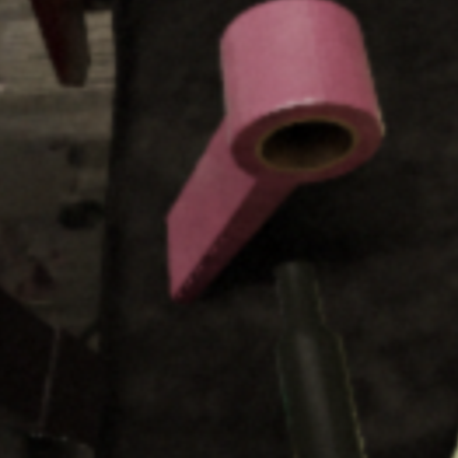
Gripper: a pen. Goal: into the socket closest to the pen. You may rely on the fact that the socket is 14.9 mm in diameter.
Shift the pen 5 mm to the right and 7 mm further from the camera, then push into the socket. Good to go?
No. That move goes the wrong way. Swing the pen's rear end 11.8 degrees nearer to the camera, pivoting on its leading end. Move the pen 5 mm to the right and 7 mm nearer to the camera. Then slide it straight in.
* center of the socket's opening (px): (307, 145)
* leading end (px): (293, 265)
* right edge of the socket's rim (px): (353, 138)
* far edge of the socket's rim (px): (310, 168)
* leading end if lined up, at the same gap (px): (323, 242)
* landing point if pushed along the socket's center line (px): (280, 172)
